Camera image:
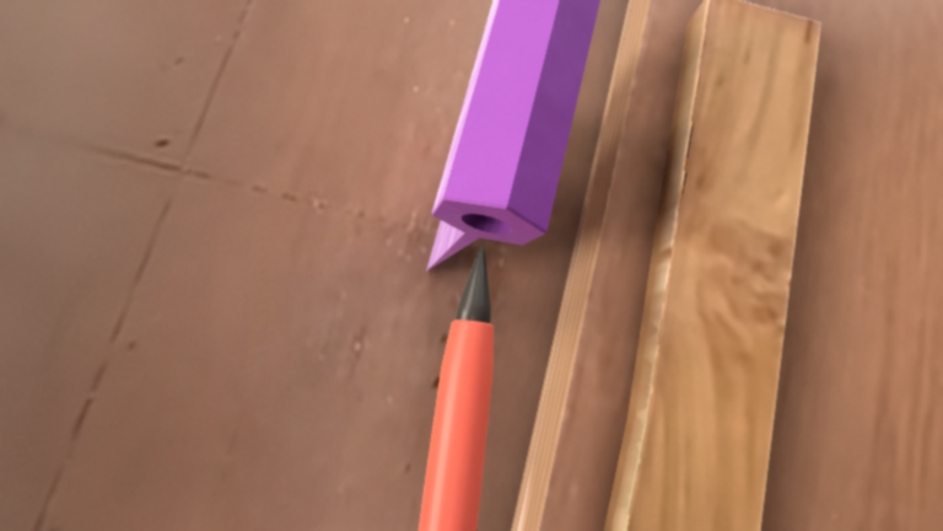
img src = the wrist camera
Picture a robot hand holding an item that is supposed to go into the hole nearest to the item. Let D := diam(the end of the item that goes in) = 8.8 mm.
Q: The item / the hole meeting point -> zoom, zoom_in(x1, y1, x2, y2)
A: zoom_in(310, 170, 560, 420)
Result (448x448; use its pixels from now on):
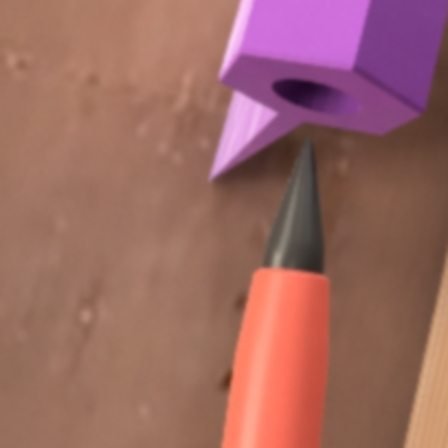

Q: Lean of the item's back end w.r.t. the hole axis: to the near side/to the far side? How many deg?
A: near side, 1°

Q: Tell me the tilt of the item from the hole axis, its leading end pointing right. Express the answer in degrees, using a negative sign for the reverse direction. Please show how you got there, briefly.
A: Leading end at (308, 138)
20 mm back along its center line: (284, 341)
If it were straight, that would be at (257, 336)
The difference has a component of 27.4 px right
At about 10.57 px/mm, that's 27.4 / 10.57 = 2.6 mm
Its back end leans asin(2.6 / 20) = 7° that way, so its leading end points left
Final answer: -7

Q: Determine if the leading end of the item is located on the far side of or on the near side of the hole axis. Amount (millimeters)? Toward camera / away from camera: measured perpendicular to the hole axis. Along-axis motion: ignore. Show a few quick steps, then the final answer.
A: Leading end at (308, 138), hole at (316, 97)
Gap along the axis ≈ 5.0 mm
Pushed straight in, it lands at (321, 91)
Its miss has a component of 7.4 px to the near side
Scale that way ≈ 2.96 px/mm
Offset = 7.4 / 2.96 = 2.5 mm
Final answer: near side, 2.5 mm

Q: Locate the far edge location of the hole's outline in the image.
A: (313, 110)

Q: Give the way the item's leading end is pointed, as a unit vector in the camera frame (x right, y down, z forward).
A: [0.12, -0.97, 0.22]
